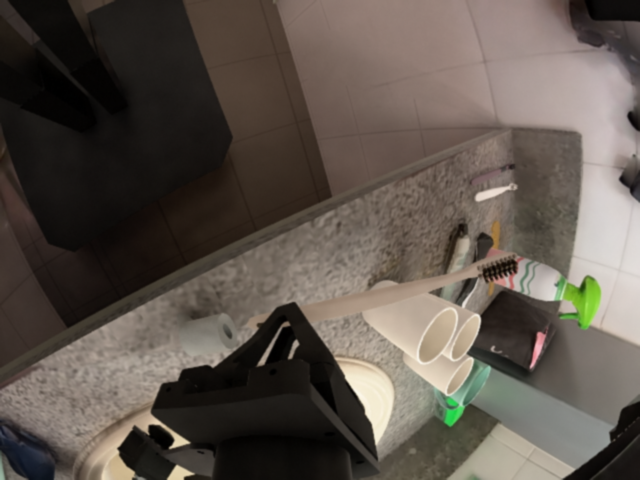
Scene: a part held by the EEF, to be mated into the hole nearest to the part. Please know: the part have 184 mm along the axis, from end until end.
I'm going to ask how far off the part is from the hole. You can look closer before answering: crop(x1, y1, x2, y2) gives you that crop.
crop(200, 270, 300, 370)
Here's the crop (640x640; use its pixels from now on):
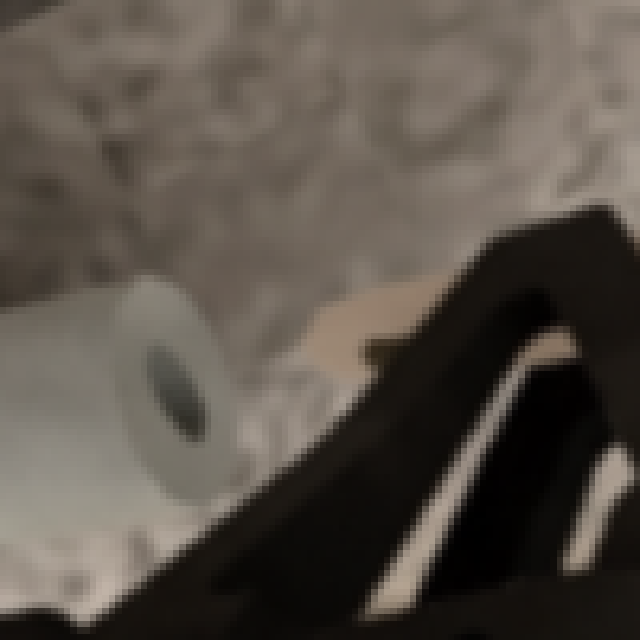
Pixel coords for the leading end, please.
(313, 348)
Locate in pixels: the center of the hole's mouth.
(177, 392)
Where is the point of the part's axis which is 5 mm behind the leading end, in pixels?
(350, 342)
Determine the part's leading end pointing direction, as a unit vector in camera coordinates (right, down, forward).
[-0.92, 0.28, 0.28]
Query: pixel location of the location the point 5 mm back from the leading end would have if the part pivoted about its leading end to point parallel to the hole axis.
(353, 339)
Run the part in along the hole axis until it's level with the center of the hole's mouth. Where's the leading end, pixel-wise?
(171, 380)
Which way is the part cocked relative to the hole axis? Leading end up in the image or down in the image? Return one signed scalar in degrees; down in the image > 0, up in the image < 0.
-3
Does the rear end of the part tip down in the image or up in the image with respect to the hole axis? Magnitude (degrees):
Down, 3°
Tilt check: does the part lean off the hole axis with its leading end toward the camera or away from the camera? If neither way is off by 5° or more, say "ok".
Away
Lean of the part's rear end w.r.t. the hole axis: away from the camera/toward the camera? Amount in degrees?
Toward, 10°
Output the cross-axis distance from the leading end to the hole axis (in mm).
2 mm
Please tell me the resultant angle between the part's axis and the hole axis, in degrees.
10°
